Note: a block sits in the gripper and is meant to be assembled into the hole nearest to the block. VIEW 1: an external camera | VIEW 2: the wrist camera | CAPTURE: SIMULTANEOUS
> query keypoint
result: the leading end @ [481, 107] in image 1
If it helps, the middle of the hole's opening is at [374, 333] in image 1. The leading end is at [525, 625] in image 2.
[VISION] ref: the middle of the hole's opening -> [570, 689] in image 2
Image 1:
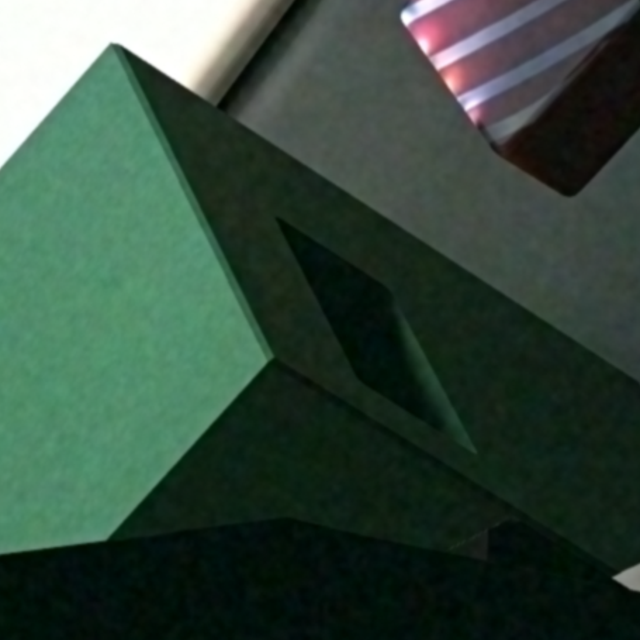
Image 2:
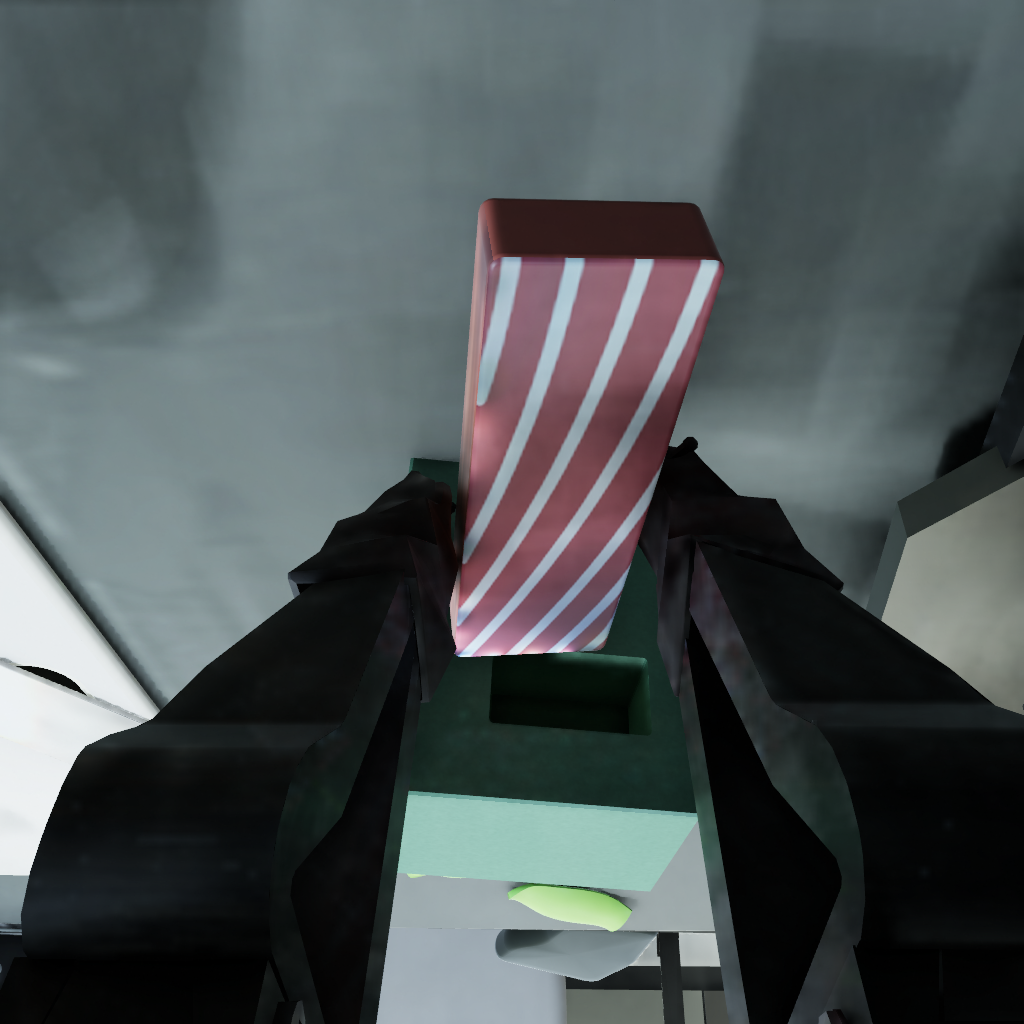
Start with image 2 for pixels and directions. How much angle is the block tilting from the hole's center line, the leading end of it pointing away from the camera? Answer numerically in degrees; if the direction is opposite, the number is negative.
-1

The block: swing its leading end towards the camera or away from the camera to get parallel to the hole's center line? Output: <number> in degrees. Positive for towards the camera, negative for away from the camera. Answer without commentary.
-1

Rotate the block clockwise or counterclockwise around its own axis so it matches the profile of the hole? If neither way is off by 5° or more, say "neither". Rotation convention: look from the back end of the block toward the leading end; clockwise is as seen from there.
Clockwise

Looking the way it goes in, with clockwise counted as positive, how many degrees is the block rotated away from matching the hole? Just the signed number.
-9

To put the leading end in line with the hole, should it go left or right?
Right

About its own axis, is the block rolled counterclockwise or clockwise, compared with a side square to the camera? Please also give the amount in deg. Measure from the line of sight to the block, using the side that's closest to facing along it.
Counterclockwise, 16°

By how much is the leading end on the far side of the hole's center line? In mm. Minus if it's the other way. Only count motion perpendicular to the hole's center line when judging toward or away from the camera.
-3.1

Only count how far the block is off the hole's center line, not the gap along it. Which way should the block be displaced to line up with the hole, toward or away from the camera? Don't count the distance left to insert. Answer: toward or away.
away

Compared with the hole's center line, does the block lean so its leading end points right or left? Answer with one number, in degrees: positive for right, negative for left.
0
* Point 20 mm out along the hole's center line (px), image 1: [510, 183]
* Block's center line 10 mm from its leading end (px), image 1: [550, 33]
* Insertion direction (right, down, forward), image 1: [-0.64, 0.72, 0.27]
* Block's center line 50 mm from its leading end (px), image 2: [567, 407]
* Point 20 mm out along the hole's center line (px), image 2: [588, 632]
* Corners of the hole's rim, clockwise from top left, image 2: [493, 644], [647, 658], [652, 736], [488, 722]
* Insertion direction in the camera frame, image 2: [-0.10, 0.63, 0.77]
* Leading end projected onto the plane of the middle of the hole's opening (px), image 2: [512, 689]
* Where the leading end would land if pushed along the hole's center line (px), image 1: [335, 268]

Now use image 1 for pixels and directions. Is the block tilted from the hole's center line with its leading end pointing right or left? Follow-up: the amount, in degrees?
Left, 1°

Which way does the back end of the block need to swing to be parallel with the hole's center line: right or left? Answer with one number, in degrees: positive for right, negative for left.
-1

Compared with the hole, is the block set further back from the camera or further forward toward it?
Further back

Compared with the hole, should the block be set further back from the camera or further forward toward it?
Further forward
